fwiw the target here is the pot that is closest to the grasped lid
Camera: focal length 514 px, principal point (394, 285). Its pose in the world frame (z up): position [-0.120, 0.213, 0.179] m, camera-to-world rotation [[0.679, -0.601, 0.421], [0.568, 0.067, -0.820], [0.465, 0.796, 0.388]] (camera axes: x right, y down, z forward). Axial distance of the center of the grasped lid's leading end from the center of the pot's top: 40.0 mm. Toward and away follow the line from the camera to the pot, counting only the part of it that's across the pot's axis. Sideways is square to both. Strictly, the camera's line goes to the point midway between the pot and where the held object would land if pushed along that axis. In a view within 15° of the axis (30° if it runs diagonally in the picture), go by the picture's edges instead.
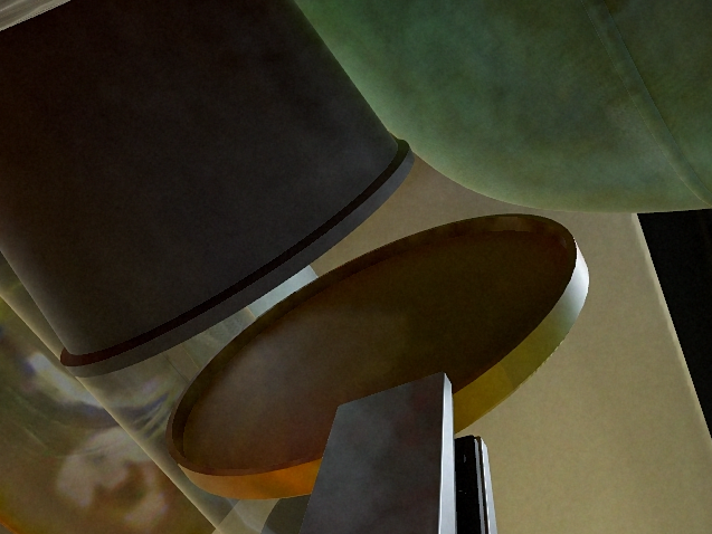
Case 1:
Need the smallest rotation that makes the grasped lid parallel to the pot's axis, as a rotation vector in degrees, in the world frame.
[0, 1, 0]

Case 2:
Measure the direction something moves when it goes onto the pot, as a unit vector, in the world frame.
[0.00, 0.00, -1.00]

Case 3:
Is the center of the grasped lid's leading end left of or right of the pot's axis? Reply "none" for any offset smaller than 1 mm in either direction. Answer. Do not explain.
Right

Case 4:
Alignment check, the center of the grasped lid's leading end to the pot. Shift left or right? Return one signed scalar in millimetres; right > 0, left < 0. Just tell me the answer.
-13.2

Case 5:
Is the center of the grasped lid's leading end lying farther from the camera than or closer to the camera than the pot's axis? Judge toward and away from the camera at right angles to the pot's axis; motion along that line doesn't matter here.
Farther

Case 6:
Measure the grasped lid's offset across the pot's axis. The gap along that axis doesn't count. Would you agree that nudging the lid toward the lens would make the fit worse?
No

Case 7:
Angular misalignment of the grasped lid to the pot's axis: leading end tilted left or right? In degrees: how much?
Right, 1°

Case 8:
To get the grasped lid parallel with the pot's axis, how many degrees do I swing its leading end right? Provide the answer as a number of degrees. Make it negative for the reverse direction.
-1

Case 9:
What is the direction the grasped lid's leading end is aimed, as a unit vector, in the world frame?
[0.01, 0.00, -1.00]

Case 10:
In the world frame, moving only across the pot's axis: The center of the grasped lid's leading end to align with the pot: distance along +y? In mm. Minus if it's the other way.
3.1

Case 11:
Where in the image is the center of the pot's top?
(247, 244)

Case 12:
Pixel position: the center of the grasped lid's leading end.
(354, 322)

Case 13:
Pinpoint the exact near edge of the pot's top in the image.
(265, 294)

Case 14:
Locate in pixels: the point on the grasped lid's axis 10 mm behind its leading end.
(368, 346)

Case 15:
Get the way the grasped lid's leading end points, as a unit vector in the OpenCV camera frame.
[-0.45, -0.80, -0.38]

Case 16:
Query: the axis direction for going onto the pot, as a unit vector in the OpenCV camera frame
[-0.46, -0.80, -0.39]

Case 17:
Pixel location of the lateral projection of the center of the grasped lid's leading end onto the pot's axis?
(323, 354)

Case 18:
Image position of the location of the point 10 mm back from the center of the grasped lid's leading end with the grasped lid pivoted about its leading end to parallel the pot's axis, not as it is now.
(369, 345)

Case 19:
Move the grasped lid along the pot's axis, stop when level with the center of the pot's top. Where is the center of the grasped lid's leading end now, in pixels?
(284, 214)

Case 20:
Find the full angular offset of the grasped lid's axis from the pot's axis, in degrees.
1°
